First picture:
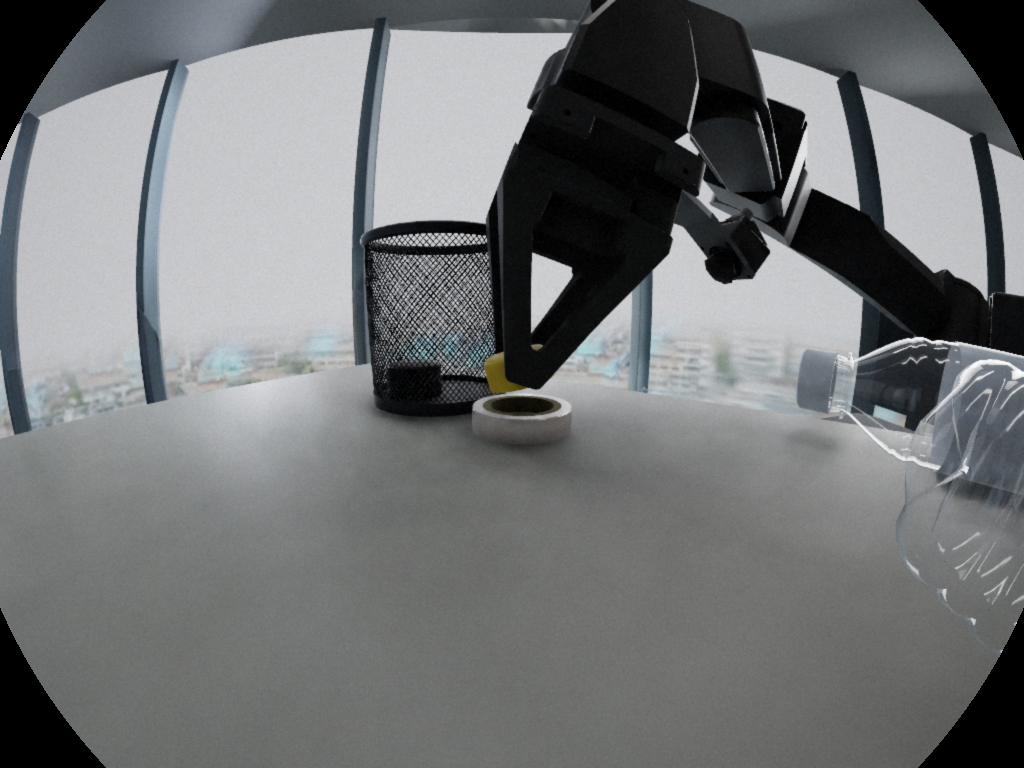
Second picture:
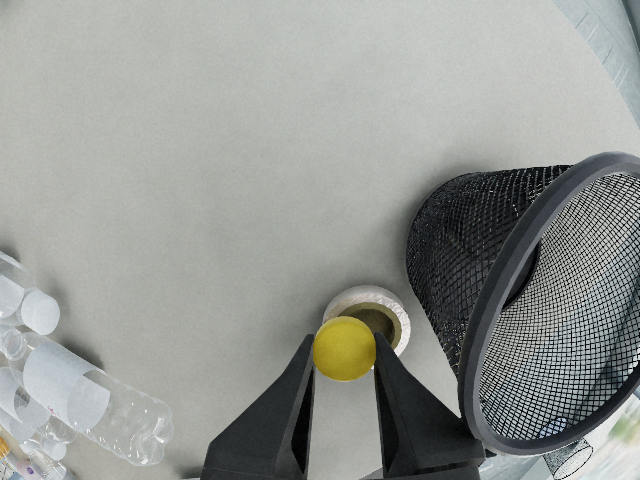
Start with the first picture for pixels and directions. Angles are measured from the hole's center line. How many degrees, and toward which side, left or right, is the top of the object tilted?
15 degrees, left

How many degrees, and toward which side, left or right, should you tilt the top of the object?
15 degrees, right

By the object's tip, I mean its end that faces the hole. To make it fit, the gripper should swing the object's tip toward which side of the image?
Left

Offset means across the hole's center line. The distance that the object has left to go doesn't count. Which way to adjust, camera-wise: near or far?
Far.

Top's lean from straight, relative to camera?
2° toward the camera.
